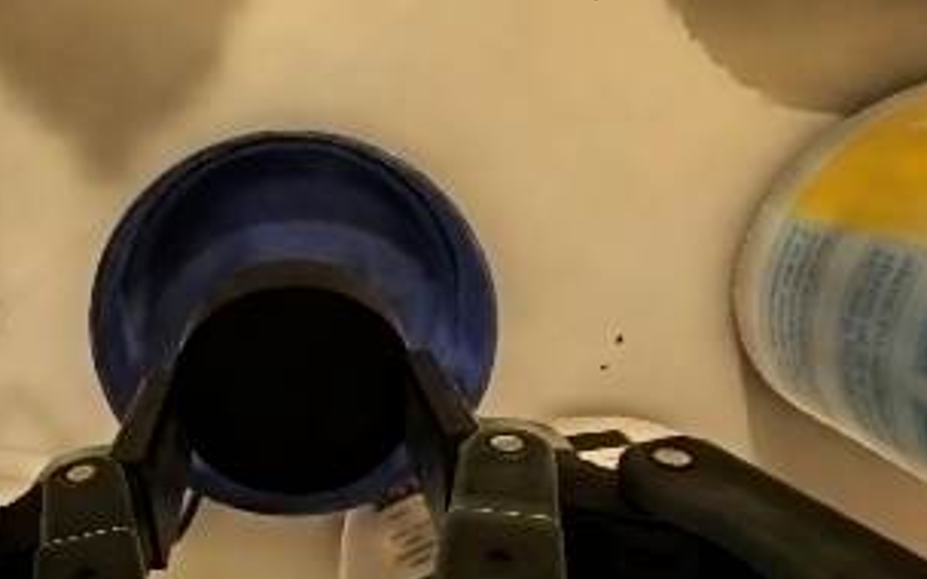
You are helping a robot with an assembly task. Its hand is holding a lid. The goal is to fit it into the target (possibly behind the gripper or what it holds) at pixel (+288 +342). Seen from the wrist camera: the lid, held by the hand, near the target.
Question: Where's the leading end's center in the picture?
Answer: (292, 364)
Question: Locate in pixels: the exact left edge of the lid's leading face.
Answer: (181, 363)
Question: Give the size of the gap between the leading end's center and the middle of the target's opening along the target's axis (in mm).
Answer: 30.0
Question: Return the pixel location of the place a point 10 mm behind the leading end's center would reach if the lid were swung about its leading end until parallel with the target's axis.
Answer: (292, 381)
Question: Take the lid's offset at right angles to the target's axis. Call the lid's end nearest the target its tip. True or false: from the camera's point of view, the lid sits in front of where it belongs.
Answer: True
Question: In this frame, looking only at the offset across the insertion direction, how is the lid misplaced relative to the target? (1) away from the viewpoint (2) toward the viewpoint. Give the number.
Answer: 2
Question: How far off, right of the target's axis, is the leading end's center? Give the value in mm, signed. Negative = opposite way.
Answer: +1.1
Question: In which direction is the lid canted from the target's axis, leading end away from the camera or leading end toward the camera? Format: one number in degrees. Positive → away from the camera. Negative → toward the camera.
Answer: -8
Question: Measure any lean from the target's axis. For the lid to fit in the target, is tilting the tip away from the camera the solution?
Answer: Yes
